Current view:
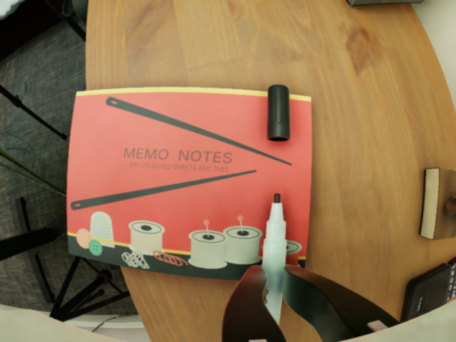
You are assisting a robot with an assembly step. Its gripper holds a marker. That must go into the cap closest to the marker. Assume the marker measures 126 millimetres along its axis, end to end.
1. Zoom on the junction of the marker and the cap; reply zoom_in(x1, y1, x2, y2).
zoom_in(190, 100, 330, 240)
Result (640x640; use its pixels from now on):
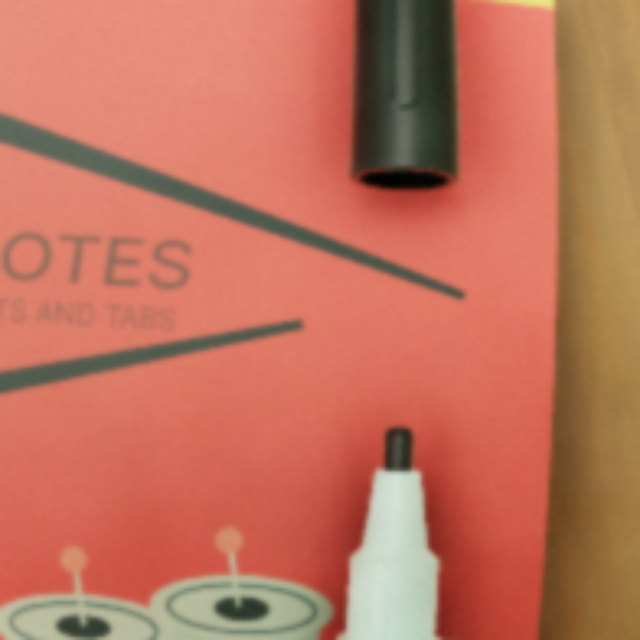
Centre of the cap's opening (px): x=404, y=180
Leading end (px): x=399, y=426
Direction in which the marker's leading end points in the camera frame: [0.04, -1.00, 0.08]
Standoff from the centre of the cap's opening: 33.4 mm
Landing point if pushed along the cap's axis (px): x=407, y=183
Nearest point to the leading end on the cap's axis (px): x=396, y=426

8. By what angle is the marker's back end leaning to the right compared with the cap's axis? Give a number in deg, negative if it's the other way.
1.1
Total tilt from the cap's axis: 1.2°
